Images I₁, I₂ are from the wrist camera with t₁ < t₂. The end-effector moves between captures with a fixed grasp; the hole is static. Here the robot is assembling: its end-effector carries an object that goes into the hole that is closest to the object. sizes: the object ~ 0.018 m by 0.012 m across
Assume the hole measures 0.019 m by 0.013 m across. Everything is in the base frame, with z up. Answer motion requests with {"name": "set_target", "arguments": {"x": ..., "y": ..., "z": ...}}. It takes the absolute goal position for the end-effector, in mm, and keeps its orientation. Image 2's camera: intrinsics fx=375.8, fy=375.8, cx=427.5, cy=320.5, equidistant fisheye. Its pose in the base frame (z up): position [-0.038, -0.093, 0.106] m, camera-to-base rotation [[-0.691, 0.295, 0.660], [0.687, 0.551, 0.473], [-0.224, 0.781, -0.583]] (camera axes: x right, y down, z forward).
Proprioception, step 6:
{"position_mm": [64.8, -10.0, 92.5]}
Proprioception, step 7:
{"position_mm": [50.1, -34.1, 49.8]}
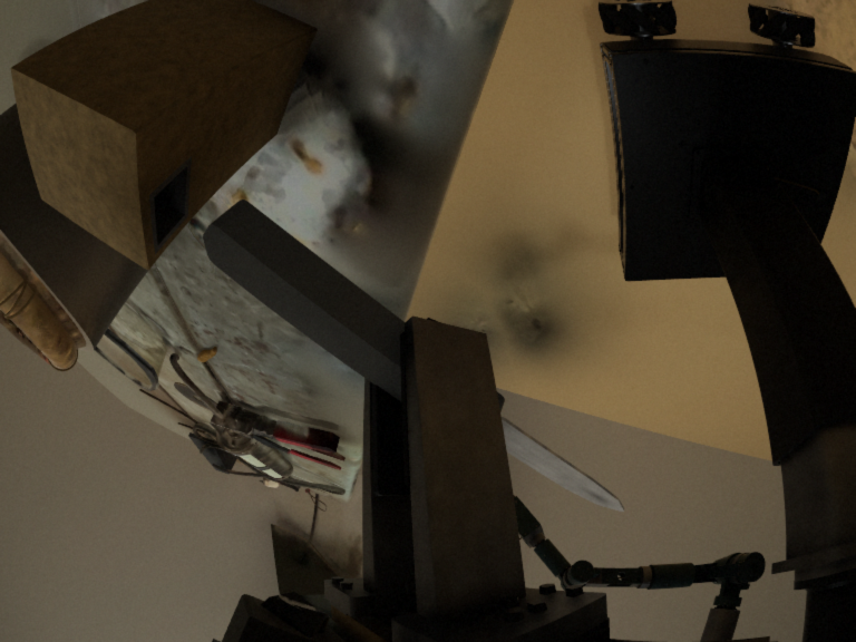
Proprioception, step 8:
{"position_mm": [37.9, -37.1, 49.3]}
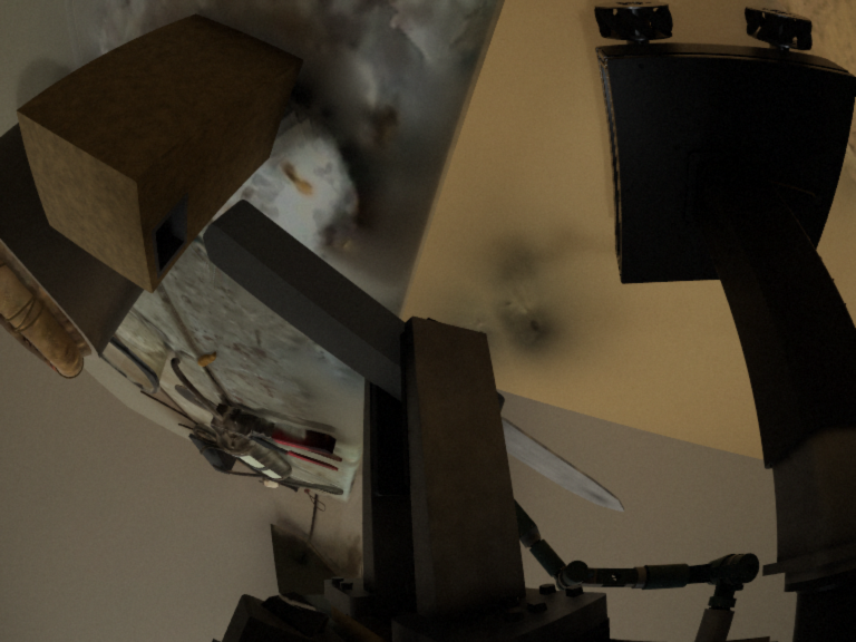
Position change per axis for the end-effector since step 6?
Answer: [-26.9, -27.1, -43.2]
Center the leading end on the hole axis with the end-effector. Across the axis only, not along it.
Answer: {"name": "set_target", "arguments": {"x": 42.3, "y": -36.0, "z": 58.0}}
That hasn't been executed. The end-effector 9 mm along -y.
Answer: {"name": "set_target", "arguments": {"x": 37.9, "y": -46.1, "z": 49.3}}
